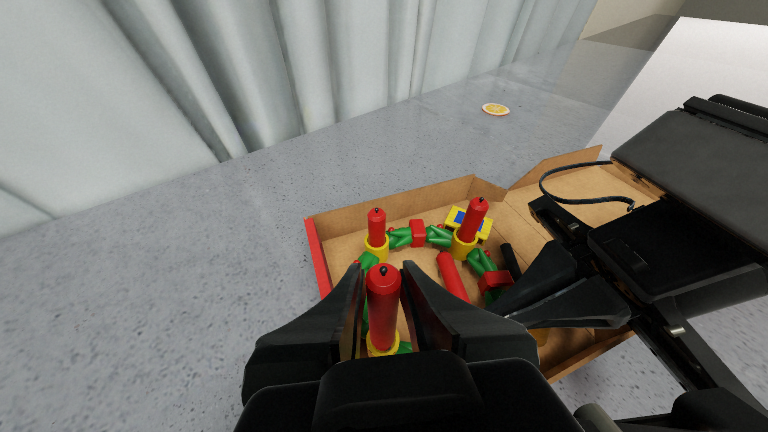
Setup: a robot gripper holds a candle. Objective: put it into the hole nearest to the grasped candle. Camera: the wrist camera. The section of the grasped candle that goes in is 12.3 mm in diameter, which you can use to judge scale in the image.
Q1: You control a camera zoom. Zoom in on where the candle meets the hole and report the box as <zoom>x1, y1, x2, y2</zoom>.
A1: <zoom>330, 290, 430, 390</zoom>
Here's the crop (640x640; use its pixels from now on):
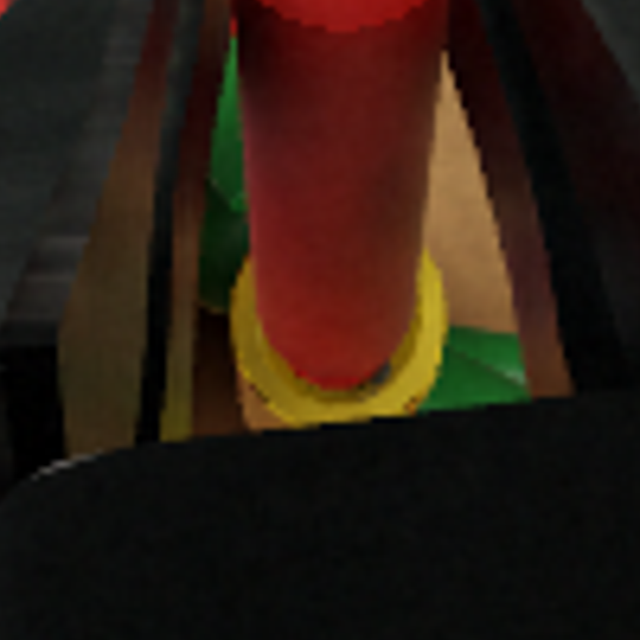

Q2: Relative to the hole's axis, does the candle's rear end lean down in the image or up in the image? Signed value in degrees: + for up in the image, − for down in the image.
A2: 4

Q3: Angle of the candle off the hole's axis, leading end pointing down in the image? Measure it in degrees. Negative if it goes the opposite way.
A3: 4

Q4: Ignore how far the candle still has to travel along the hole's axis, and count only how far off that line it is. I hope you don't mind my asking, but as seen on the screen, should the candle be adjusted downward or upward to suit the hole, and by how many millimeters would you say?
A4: Upward, 4.9 mm

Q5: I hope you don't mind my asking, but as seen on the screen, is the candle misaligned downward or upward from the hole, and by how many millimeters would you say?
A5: Downward, 4.9 mm
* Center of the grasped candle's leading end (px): (335,329)
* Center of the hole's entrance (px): (338,311)
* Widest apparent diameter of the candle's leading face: 125 px
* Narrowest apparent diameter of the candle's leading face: 117 px
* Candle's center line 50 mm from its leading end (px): (338,100)
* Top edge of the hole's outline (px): (338,223)
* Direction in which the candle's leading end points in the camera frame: [-0.01, 0.73, 0.68]
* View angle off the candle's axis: 19°
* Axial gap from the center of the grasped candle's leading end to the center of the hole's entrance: 11.5 mm
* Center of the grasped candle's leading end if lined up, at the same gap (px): (339,279)
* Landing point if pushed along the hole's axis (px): (334,359)
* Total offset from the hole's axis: 4.9 mm
